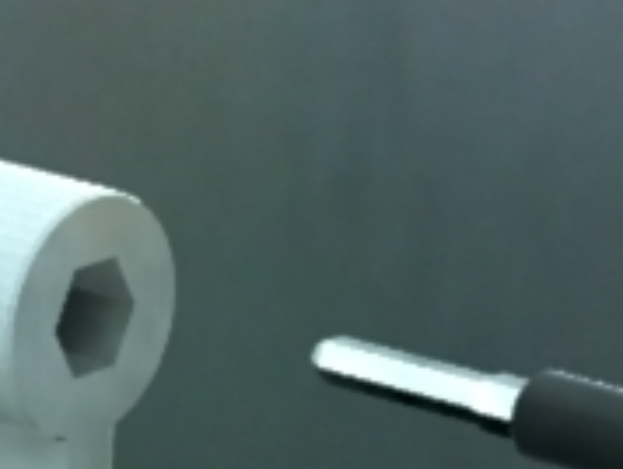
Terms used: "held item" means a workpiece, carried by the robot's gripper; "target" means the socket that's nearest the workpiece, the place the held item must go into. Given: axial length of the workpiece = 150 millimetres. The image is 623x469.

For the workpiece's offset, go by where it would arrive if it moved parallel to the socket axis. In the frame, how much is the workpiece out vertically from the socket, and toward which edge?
1.8 mm, toward the top edge
